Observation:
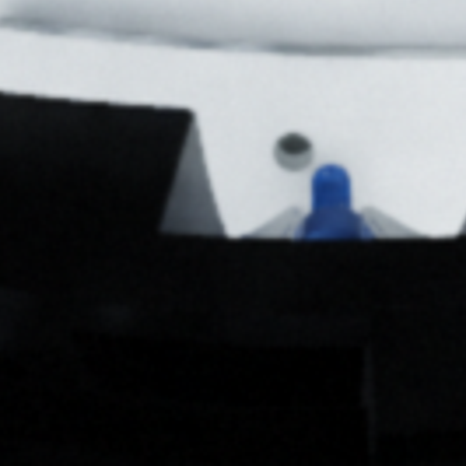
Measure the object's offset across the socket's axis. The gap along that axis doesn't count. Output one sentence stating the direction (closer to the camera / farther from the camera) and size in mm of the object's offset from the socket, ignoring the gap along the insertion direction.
The object is 5.5 mm farther from the camera.

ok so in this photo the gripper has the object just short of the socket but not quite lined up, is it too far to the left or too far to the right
too far to the right

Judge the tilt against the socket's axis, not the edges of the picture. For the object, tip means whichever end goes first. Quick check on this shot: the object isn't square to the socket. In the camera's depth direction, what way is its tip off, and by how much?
Toward the camera, 15°

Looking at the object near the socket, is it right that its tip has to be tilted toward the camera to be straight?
No
